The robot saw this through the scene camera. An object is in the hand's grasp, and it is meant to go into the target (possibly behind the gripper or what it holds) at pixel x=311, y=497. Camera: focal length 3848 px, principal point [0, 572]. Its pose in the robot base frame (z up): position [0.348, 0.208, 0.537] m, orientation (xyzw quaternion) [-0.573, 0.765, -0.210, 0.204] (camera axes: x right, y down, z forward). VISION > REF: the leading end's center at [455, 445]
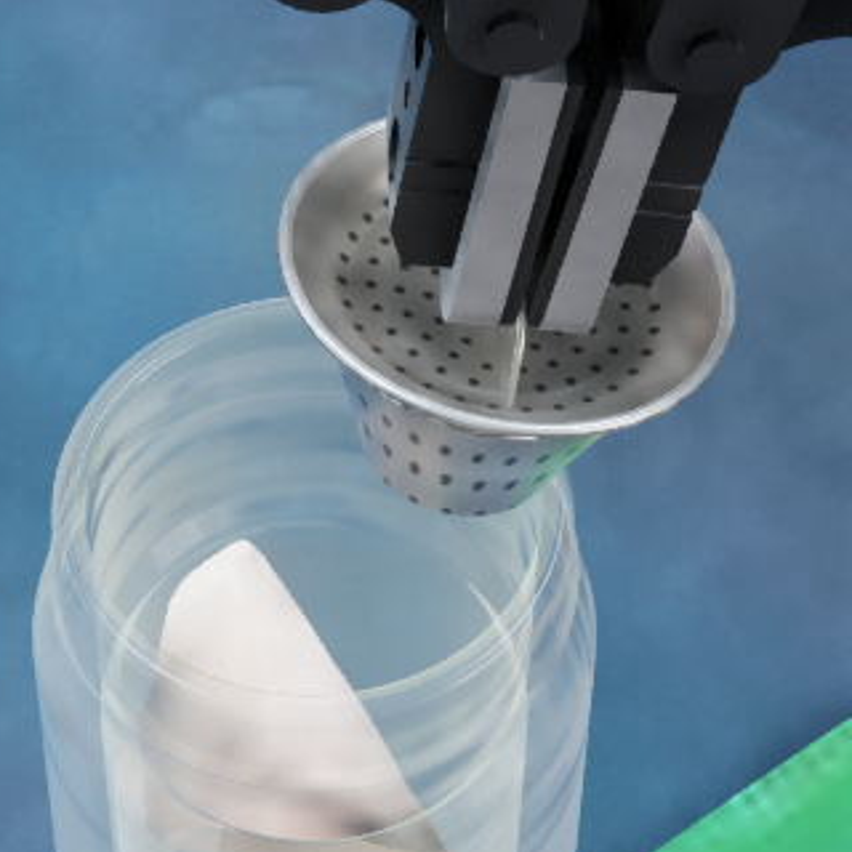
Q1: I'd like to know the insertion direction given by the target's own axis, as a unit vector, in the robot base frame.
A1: [0.00, 0.00, -1.00]
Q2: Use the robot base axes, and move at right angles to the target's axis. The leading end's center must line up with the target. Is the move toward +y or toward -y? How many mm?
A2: +y, 15.4 mm
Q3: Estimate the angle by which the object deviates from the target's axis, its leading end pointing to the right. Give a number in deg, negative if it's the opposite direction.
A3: -9
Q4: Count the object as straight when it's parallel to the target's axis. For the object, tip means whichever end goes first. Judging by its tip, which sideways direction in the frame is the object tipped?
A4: Left
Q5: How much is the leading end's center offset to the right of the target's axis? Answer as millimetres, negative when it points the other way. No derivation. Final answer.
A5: +15.1
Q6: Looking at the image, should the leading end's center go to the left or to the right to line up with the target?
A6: left
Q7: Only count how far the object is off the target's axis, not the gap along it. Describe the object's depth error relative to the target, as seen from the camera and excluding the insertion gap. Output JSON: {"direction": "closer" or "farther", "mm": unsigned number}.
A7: {"direction": "farther", "mm": 3.5}
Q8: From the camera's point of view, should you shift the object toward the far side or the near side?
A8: The near side
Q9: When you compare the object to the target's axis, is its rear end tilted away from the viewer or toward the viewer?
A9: away
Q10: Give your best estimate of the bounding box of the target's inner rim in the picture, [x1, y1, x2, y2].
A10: [81, 314, 543, 691]
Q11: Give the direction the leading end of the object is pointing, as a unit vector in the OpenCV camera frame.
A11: [-0.10, 0.65, 0.75]
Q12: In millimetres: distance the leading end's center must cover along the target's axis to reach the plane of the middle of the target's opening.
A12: 4.9 mm
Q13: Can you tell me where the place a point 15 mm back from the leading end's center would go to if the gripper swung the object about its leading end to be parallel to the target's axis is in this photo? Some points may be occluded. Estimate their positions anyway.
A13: [459, 360]
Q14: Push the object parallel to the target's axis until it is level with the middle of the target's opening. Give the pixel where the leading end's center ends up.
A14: [454, 472]
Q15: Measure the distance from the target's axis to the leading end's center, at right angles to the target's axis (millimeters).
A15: 15.5 mm
